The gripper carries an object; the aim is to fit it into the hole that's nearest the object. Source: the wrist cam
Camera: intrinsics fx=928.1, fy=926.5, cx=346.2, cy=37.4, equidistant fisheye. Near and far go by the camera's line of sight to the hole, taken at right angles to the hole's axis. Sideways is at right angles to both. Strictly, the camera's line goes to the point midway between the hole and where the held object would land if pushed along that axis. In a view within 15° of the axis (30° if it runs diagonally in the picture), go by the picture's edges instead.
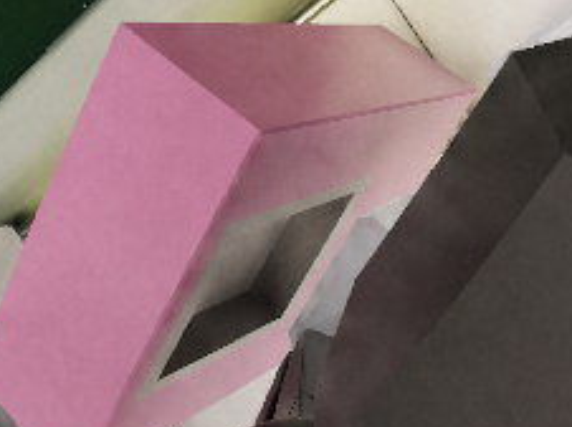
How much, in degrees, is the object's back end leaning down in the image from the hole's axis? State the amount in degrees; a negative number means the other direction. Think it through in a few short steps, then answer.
Leading end at x=389, y=241
10 mm back along its center line: x=424, y=272
If it were straight, that would be at x=427, y=269
The difference has a component of 4.3 px down in the image
At about 4.91 px/mm, that's 4.3 / 4.91 = 0.9 mm
Its back end leans asin(0.9 / 10) = 5° that way, so its leading end points up in the image
Final answer: 5
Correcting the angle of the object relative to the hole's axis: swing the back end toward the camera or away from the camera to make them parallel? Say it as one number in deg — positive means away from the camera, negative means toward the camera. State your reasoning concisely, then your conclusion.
If it were straight, the object would be seen about 78° from end-on
It's seen about 76° from end-on
Its back end leans 78 - 76 = 2° toward the camera, so its leading end points away from the camera
Final answer: 2
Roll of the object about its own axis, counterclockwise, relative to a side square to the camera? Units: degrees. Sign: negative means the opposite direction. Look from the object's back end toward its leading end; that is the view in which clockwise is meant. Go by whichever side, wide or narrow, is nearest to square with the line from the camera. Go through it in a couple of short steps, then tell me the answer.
Across its leading end, its midline runs from x=353, y=296 to x=428, y=179
Square to the camera, that would run from x=333, y=302 to x=445, y=178
So it's rolled about 35° counterclockwise
Final answer: 35
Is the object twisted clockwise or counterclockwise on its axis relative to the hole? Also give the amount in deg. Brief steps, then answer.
Across its leading end, its midline runs from x=353, y=296 to x=428, y=179
Matched to the hole, that would run from x=346, y=300 to x=435, y=176
So it's rolled about 10° counterclockwise
Final answer: counterclockwise, 10 degrees
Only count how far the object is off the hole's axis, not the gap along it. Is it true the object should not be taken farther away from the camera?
Yes
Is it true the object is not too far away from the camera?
No
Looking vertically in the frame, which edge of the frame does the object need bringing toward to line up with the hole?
The bottom edge
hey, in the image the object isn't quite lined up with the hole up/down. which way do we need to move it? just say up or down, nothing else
down
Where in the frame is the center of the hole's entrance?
x=262, y=282
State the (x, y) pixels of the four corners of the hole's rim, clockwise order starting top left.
x=236, y=234, x=355, y=191, x=281, y=316, x=156, y=381
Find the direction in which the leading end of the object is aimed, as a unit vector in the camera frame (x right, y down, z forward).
[-0.71, -0.58, 0.41]
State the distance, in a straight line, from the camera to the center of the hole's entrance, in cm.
19.2 cm
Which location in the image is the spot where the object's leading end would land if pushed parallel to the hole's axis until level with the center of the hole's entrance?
x=334, y=199
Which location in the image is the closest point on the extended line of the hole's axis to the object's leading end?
x=317, y=326
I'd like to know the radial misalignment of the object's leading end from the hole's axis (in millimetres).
23.1 mm
